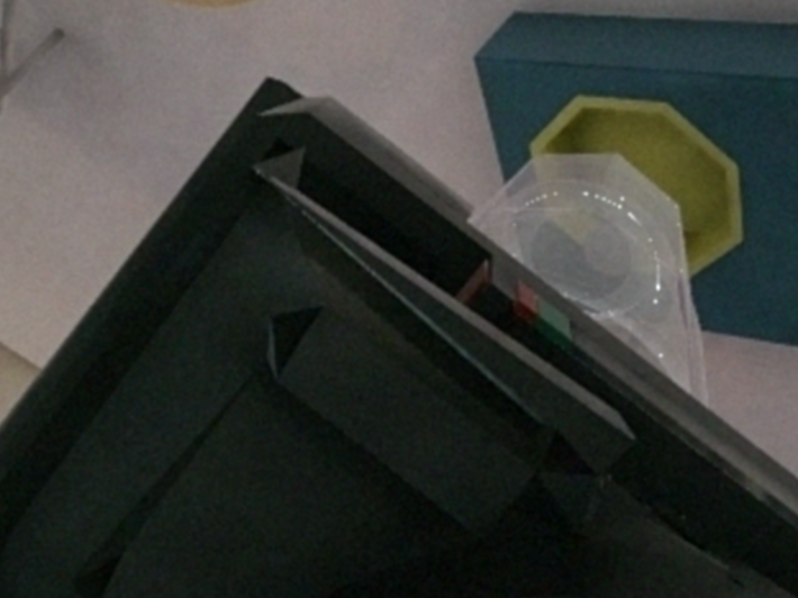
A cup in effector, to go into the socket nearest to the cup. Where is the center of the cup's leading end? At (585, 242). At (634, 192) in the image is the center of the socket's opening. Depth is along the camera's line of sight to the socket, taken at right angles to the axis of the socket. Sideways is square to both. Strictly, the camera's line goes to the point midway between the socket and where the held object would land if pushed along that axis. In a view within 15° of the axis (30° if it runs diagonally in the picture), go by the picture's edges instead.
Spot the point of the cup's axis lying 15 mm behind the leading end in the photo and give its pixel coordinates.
(574, 273)
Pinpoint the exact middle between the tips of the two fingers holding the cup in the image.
(523, 398)
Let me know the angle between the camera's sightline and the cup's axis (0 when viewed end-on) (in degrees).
29
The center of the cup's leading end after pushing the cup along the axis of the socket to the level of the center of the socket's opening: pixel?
(624, 176)
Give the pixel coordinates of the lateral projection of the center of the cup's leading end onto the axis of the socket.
(597, 258)
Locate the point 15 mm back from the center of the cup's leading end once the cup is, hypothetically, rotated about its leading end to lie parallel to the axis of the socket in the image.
(560, 285)
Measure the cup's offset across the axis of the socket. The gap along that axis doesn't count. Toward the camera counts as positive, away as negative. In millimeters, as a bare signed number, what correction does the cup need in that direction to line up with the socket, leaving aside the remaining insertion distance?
-3
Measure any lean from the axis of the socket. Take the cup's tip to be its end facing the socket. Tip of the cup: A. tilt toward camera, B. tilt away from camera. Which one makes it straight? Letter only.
A
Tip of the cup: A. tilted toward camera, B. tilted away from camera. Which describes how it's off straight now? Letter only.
B
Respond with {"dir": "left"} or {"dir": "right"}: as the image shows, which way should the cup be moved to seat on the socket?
{"dir": "right"}
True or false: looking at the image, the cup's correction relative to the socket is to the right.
True
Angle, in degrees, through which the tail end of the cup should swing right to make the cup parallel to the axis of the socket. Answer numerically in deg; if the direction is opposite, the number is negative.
-6
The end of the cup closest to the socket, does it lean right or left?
It leans left.
